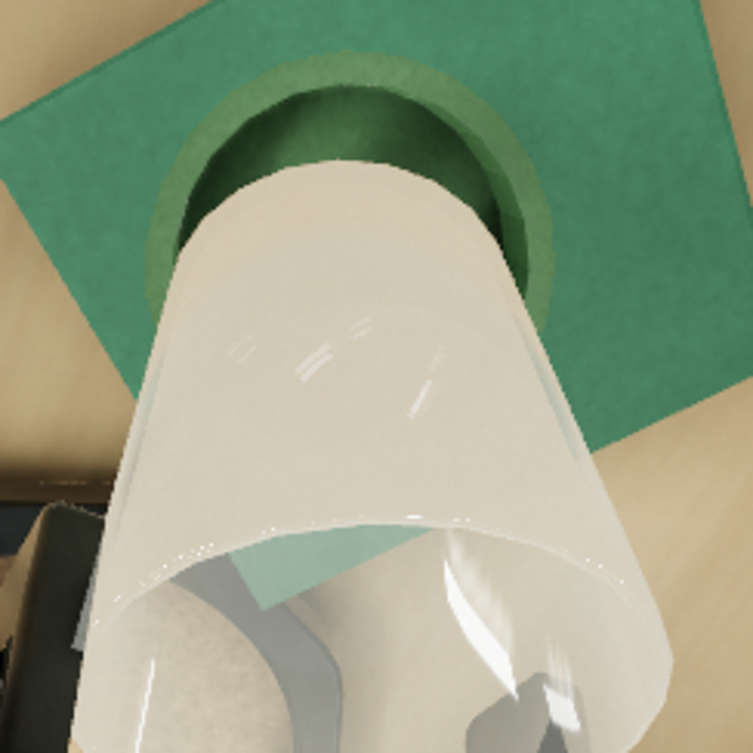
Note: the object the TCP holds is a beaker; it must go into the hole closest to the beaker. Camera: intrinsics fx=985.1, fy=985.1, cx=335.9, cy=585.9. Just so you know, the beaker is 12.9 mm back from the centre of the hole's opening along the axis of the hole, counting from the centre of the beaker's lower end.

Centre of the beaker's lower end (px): x=339, y=325
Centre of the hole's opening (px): x=353, y=284
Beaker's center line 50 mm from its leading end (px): x=354, y=536
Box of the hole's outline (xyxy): [173, 83, 529, 454]
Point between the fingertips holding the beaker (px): x=311, y=596
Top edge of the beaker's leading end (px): x=343, y=158
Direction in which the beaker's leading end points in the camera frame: [-0.04, -0.77, 0.63]
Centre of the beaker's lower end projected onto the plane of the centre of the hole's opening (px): x=333, y=310
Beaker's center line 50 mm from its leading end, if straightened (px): x=376, y=409
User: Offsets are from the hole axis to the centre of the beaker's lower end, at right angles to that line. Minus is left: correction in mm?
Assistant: 3.8 mm
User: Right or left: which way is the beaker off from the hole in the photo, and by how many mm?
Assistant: Left, 3.8 mm
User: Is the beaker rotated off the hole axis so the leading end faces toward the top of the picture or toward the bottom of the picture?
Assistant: Up
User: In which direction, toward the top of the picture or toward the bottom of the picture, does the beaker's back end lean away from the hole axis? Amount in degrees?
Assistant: Down, 24°
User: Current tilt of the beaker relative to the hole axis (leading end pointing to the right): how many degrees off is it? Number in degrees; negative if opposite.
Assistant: 3
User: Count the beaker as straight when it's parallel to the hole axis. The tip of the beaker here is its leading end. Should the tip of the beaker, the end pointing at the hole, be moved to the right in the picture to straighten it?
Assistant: No
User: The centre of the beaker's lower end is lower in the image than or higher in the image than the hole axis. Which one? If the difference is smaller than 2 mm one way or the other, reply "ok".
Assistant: Lower
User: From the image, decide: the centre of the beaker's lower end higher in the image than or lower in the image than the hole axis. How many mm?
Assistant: Lower, 4.7 mm
